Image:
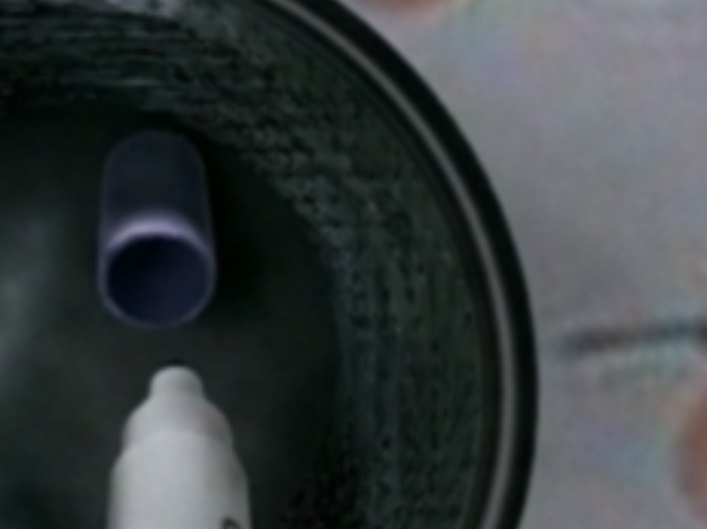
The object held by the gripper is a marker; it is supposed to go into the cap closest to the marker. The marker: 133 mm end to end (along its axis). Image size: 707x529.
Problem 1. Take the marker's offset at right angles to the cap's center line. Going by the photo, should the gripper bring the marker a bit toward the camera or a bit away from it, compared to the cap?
A bit toward the camera, 1.9 mm.
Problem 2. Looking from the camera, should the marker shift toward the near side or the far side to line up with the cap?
Near side
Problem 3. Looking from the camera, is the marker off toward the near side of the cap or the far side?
Far side
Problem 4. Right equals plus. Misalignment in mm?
2.0 mm
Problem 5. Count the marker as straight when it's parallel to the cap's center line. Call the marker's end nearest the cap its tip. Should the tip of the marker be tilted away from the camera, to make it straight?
No
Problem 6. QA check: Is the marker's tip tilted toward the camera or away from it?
The tip is tilted 3° away from the camera.
